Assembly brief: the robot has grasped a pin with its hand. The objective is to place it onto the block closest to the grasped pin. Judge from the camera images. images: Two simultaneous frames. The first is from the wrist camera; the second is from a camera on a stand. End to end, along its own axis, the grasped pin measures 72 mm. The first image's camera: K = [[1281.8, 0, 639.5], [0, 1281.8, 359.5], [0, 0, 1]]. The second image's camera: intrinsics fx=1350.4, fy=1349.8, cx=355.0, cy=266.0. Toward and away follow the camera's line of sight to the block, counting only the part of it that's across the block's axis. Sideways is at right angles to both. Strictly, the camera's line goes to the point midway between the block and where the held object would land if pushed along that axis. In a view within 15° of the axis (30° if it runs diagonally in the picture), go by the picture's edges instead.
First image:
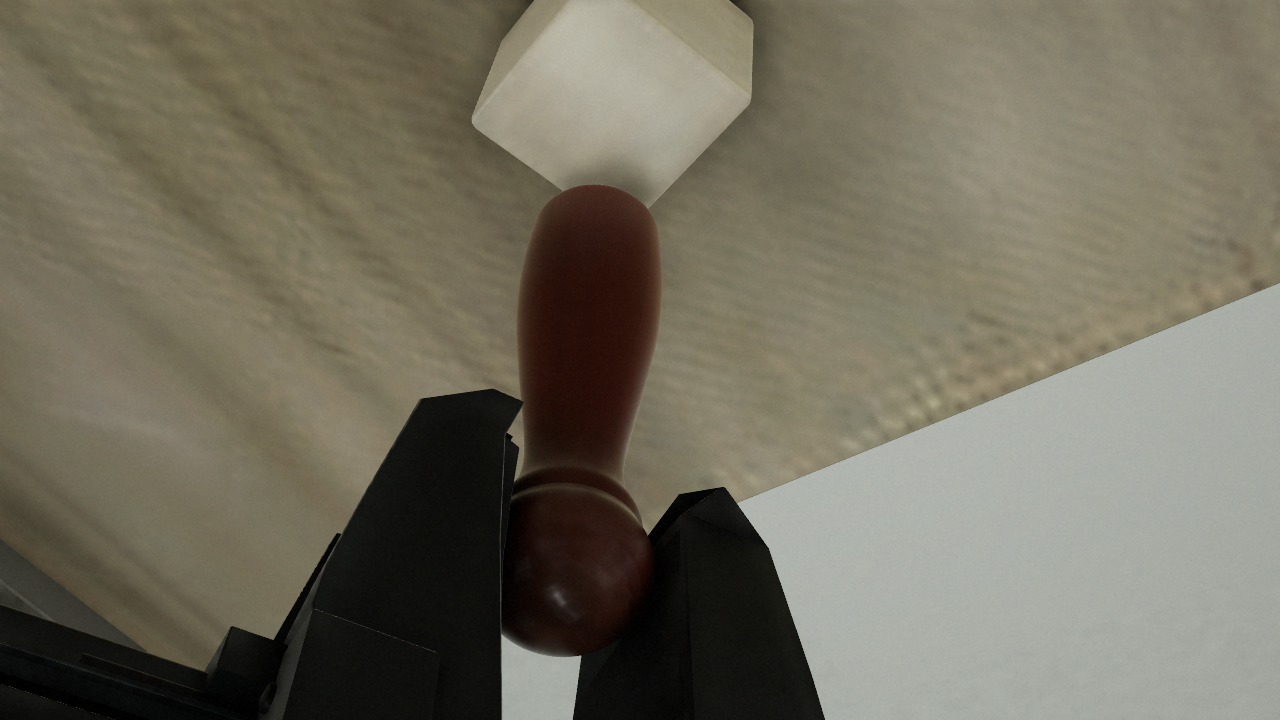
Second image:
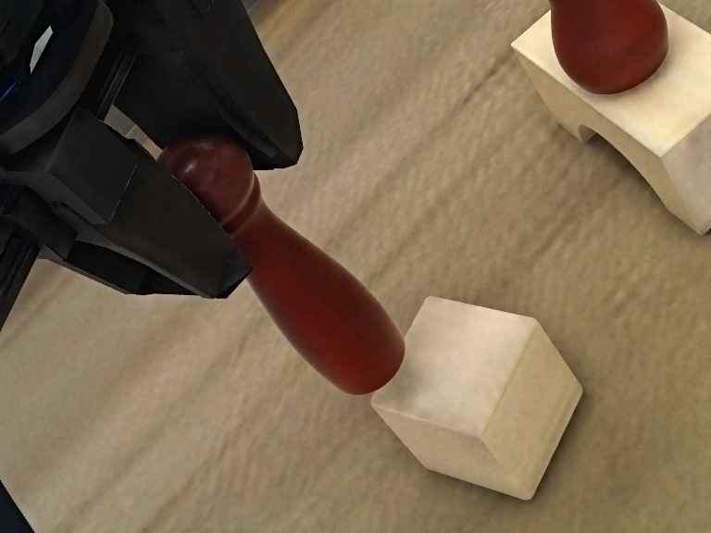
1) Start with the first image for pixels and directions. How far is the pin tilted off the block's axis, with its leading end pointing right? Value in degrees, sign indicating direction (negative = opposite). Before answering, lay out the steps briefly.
Leading end at (596, 236)
50 mm back along its center line: (572, 478)
If it were straight, that would be at (561, 480)
The difference has a component of 10.9 px right
At about 9.04 px/mm, that's 10.9 / 9.04 = 1.2 mm
Its back end leans asin(1.2 / 50) = 1° that way, so its leading end points left
Answer: -1
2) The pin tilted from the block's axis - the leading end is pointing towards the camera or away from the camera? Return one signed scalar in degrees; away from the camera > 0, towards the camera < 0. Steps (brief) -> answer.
If it were straight, the pin would be seen about 33° from end-on
It's seen about 32° from end-on
Its back end leans 33 - 32 = 1° towards the camera, so its leading end points away from the camera
Answer: 1
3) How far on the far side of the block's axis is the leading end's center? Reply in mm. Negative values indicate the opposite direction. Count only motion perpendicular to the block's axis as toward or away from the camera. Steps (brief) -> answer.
The first image: leading end at (596, 236), block at (608, 114)
The second image: leading end at (368, 359), block at (449, 360)
Let g be the gap along the axis, d the offset away from the first image's camera, and s the offset to the right in the first image
s ≈ 0.8 mm
In the first image it looks 17.0 mm out along the axis: 0.46 g + 0.89 d = 17.0
In the second image it looks 11.1 mm out along the axis: 0.66 g + 0.39 d - 0.64 s = 11.1
Solving: g = 9.1 mm, d = 14.4 mm
Answer: 14.4
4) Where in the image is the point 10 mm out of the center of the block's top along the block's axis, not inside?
(603, 149)
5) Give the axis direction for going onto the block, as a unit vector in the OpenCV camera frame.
[0.05, -0.62, 0.79]
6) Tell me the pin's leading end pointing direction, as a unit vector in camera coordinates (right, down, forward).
[0.03, -0.61, 0.79]
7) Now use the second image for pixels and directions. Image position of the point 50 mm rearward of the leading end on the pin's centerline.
(242, 225)
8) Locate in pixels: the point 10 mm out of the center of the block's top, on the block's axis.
(429, 335)
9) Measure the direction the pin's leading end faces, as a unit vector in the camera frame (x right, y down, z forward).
[0.47, 0.54, 0.70]
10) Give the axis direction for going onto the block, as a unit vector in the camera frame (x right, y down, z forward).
[0.48, 0.55, 0.68]
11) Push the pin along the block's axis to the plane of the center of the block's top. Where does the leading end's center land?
(388, 380)
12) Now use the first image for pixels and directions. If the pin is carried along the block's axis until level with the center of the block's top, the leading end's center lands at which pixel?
(601, 203)
